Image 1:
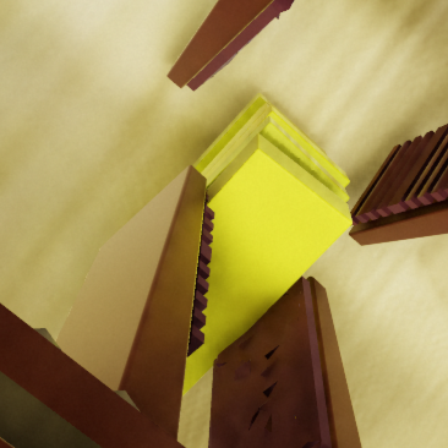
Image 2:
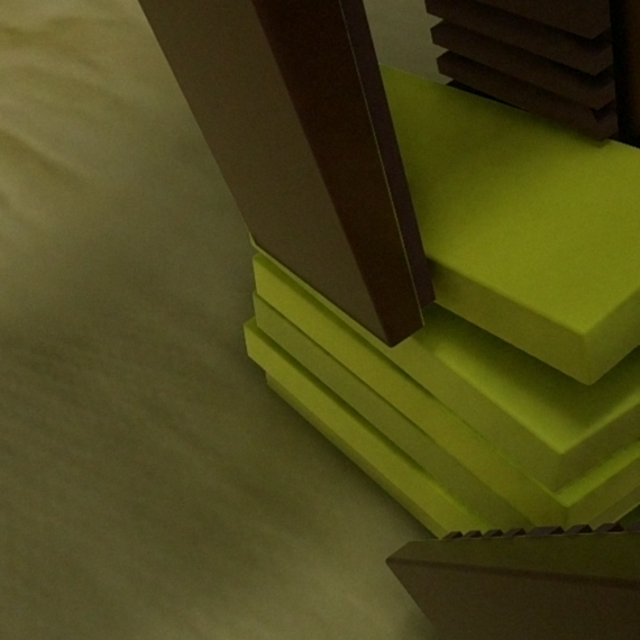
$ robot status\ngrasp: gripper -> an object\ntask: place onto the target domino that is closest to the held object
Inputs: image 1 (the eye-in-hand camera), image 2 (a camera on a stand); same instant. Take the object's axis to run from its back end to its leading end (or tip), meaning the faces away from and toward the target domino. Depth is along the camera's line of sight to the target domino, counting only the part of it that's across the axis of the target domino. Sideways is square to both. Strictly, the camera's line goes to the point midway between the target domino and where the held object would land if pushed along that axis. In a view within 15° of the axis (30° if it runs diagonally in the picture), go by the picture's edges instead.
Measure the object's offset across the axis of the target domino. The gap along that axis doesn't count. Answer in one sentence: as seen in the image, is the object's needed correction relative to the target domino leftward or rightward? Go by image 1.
Its needed correction is rightward.

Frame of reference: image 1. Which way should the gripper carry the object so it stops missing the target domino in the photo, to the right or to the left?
It should carry it to the right.

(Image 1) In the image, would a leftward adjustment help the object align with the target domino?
No

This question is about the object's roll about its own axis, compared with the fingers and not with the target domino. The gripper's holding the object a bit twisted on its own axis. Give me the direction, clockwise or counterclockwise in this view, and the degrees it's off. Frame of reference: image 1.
Counterclockwise, 5.7°

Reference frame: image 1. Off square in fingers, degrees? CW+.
-5.7°

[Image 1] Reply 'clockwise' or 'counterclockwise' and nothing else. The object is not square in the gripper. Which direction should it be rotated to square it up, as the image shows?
clockwise

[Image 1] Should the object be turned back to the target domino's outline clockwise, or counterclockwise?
clockwise

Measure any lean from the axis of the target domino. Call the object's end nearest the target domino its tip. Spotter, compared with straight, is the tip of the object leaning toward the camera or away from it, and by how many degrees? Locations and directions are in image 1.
Toward the camera, 9.6°

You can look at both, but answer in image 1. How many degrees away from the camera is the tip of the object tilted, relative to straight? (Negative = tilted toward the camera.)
-9.6°

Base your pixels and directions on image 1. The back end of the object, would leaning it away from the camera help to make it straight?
No
